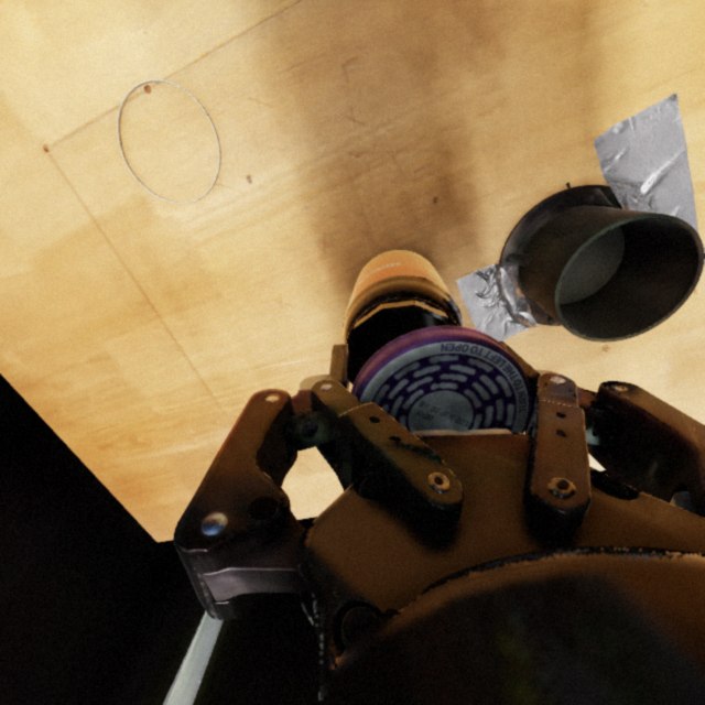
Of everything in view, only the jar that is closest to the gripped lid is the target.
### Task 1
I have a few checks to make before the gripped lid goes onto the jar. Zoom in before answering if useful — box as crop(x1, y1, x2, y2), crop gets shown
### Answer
crop(290, 280, 560, 550)
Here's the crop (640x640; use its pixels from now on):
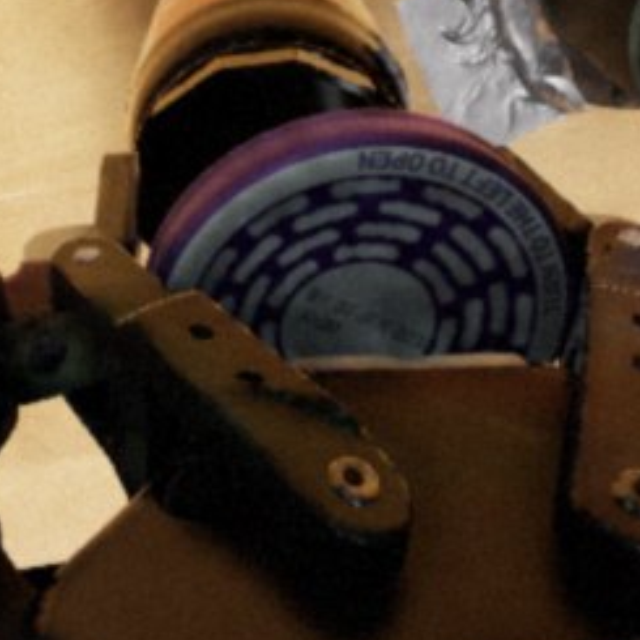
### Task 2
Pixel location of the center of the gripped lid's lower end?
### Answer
[345, 300]
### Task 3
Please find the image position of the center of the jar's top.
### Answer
[271, 195]
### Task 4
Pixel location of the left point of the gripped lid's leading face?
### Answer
[145, 338]
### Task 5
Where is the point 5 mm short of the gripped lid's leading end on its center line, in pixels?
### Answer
[353, 318]
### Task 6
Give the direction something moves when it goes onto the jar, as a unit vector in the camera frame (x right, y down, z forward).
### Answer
[0.10, -0.45, 0.89]
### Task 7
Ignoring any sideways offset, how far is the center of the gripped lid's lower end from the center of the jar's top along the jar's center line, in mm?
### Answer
38.8 mm
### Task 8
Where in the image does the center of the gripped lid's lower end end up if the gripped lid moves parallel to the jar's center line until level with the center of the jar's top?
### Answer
[321, 189]
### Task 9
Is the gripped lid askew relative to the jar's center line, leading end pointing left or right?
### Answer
left
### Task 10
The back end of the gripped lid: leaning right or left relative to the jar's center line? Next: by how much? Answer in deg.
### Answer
7° right
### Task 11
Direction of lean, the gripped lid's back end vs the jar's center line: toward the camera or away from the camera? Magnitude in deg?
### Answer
1° toward
